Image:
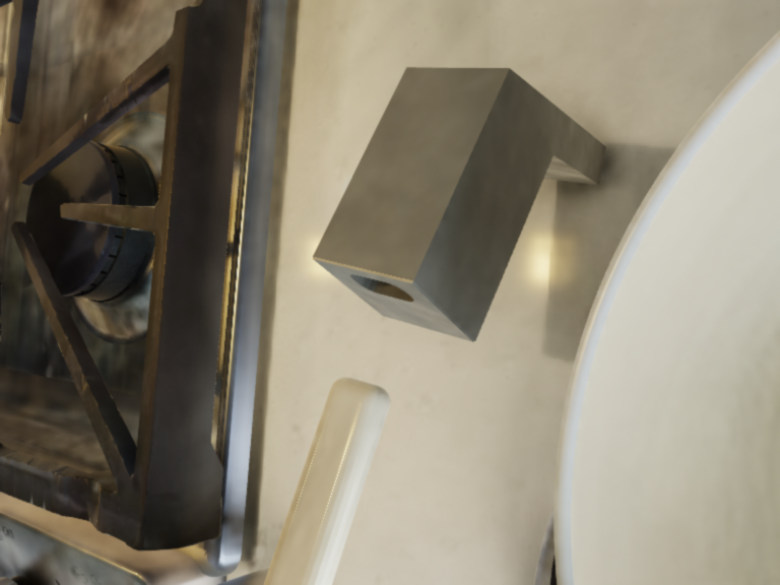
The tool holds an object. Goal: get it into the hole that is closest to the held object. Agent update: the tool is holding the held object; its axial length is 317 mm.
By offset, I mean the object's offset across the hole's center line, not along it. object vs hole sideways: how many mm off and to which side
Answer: 5.5 mm, right
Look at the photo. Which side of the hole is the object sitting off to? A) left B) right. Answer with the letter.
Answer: B
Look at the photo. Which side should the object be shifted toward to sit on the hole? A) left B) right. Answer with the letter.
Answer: A
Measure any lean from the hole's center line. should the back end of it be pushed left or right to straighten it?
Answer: left
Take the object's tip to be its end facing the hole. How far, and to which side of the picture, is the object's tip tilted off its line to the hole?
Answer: 7° to the left
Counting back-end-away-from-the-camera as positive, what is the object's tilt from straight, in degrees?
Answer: 3 degrees
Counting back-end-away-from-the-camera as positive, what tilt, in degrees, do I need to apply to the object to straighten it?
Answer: -3 degrees
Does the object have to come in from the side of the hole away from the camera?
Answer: Yes
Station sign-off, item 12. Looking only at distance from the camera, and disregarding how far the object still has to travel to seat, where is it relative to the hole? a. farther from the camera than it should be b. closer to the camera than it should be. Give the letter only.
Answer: a
